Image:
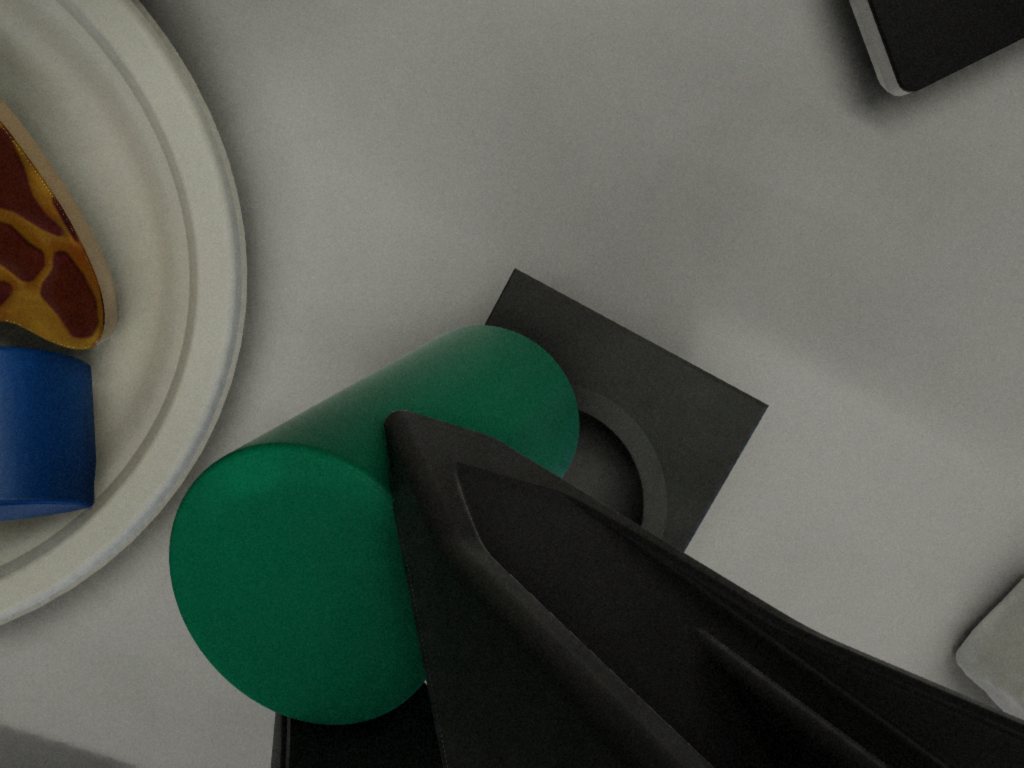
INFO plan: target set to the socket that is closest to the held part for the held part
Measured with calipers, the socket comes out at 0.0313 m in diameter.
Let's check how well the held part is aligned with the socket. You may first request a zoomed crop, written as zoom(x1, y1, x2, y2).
zoom(210, 20, 750, 560)
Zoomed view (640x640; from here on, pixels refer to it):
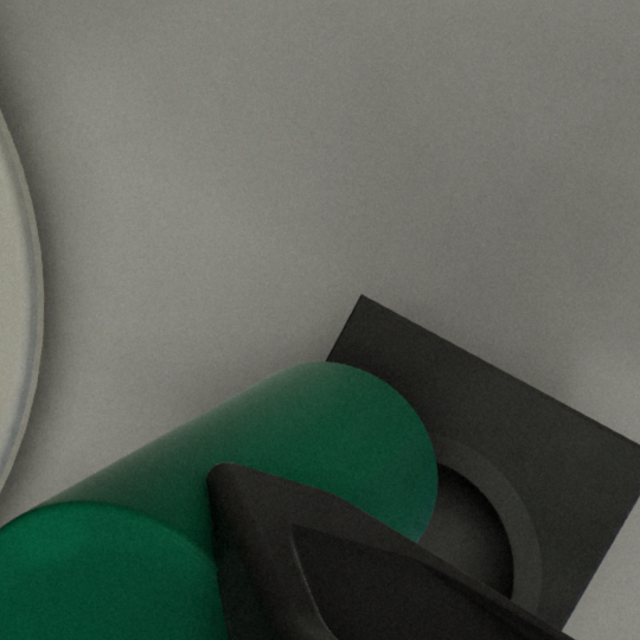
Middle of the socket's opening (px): (399, 569)
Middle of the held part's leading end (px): (328, 471)
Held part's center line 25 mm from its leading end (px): (258, 535)
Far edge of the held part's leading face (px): (229, 492)
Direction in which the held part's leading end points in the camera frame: [0.28, -0.25, 0.93]
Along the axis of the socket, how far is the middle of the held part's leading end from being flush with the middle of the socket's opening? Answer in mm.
Hard to tell from nearly end-on: roughly 0 to 16 mm. A side view would settle it.
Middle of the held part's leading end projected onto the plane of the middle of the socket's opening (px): (349, 470)
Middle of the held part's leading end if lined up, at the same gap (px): (382, 577)
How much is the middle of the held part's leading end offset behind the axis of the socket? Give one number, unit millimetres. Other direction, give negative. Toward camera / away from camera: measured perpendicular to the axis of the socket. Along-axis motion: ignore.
+4.1
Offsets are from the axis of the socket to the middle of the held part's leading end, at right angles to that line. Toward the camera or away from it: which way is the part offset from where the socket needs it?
Away
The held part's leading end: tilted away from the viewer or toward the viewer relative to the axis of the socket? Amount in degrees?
5° toward
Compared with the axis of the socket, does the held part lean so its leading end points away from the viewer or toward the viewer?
Toward
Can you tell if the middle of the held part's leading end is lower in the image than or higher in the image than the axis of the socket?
Higher
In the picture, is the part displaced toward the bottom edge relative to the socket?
No
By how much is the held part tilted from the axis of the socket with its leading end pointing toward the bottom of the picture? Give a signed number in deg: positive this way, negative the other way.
-15
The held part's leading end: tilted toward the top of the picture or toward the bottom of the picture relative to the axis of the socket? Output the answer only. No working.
Up
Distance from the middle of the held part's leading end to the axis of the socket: 15.3 mm
